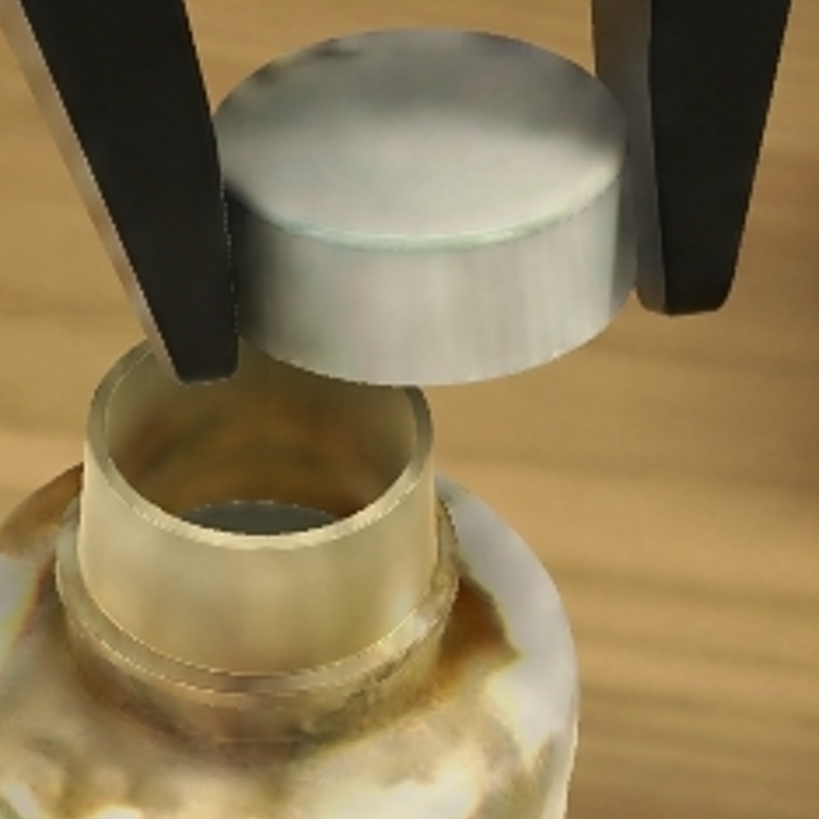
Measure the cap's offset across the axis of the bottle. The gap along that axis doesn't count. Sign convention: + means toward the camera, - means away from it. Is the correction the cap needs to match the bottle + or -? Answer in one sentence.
The correction is +.

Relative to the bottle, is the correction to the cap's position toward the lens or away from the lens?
Toward the lens

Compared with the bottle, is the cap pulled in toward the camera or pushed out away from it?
Pushed out

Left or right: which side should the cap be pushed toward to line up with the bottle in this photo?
left

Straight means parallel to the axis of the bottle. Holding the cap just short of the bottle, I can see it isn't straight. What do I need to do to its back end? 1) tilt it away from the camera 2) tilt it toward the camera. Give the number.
2

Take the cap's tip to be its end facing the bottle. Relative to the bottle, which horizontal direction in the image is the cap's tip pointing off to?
Right

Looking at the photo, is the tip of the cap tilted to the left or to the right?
To the right.

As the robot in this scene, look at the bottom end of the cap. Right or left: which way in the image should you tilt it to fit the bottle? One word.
left
